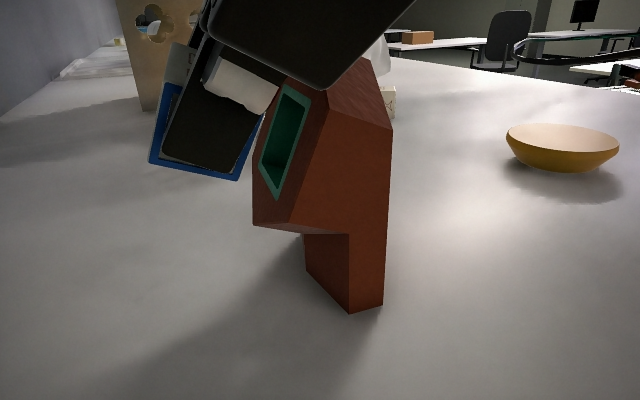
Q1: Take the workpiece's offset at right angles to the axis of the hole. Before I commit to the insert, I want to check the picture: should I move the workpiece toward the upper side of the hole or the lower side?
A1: Move it toward the lower side in the picture.
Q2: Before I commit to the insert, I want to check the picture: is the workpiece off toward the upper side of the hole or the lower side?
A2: It's off toward the upper side in the picture.
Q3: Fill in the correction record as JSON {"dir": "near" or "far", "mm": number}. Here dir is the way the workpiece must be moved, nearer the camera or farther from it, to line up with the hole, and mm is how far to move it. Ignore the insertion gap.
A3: {"dir": "far", "mm": 3.3}
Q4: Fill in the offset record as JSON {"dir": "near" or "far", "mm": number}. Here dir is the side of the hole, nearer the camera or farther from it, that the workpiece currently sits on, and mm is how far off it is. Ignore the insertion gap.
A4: {"dir": "near", "mm": 3.3}
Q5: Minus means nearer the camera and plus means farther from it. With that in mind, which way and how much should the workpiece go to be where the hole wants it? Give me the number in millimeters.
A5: +3.3 mm
